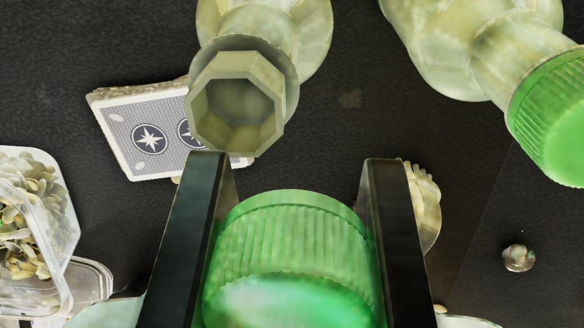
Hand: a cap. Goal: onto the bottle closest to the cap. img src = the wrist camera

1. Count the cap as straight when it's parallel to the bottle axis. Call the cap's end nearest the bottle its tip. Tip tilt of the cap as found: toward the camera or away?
As found, the tip is tilted 2° toward the camera.
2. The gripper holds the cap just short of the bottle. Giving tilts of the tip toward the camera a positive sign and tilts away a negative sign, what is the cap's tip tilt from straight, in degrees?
+2°
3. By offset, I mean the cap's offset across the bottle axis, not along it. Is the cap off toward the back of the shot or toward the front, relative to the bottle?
Toward the back
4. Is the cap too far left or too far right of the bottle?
right
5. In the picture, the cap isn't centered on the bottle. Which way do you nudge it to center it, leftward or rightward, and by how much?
Leftward, 15.0 mm
